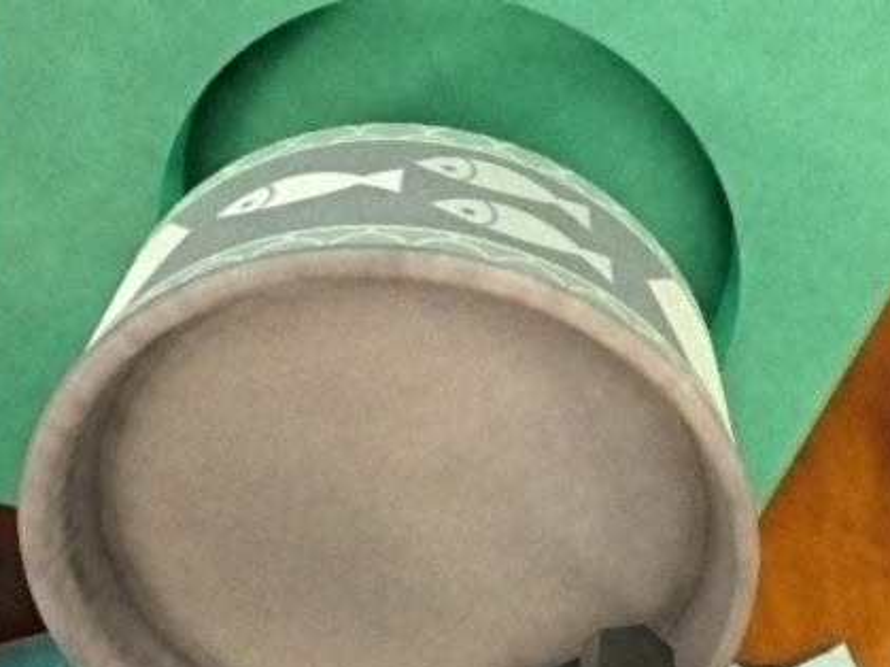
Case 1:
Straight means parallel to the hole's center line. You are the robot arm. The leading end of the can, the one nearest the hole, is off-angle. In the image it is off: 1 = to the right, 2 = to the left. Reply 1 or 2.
2

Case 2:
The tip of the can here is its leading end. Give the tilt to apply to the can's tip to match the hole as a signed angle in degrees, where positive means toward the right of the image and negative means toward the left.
+2°

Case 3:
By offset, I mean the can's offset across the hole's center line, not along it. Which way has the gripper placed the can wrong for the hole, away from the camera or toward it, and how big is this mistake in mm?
Away from the camera, 6.1 mm.

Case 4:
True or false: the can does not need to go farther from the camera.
True

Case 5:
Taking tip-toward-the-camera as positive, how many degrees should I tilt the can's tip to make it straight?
4 degrees

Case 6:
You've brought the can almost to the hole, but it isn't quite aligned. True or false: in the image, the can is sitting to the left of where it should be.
True

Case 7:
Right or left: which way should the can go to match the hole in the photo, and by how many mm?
Right, 1.1 mm
